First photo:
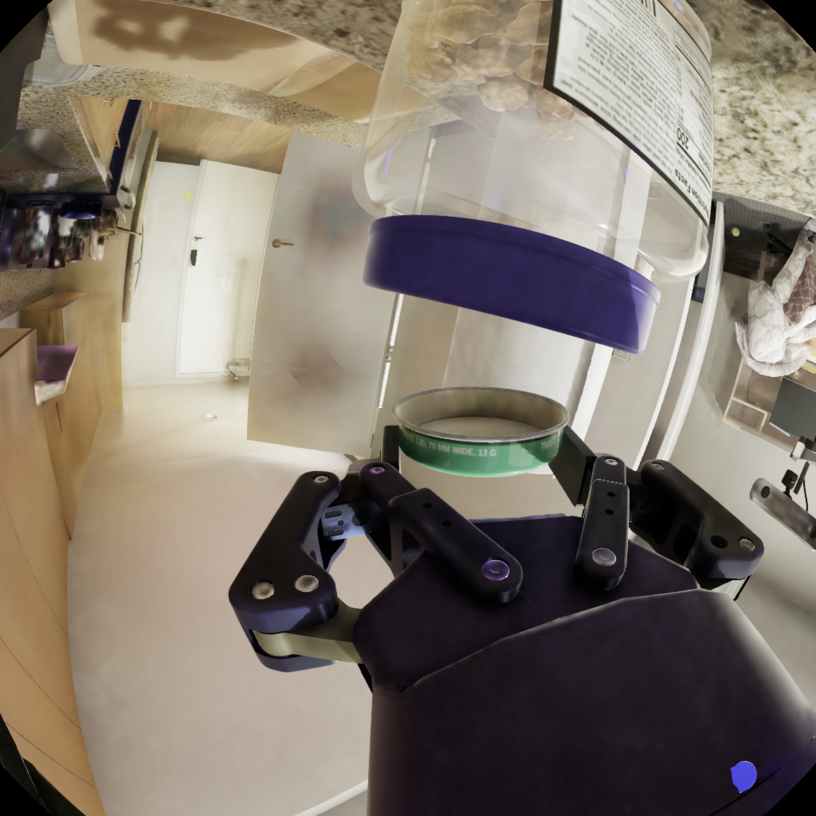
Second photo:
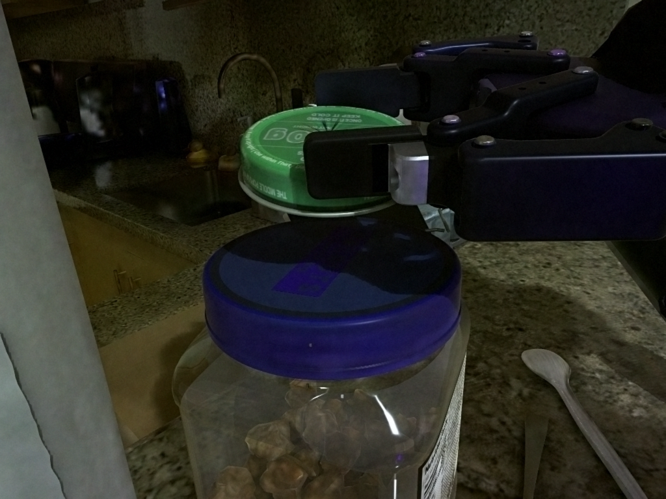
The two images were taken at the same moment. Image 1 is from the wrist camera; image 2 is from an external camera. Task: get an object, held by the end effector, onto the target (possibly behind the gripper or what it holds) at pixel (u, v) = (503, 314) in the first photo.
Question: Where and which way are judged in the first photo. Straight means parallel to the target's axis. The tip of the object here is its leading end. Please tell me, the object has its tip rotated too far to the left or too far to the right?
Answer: Too far to the left.
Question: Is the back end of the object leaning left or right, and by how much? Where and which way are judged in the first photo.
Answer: Right, 13°
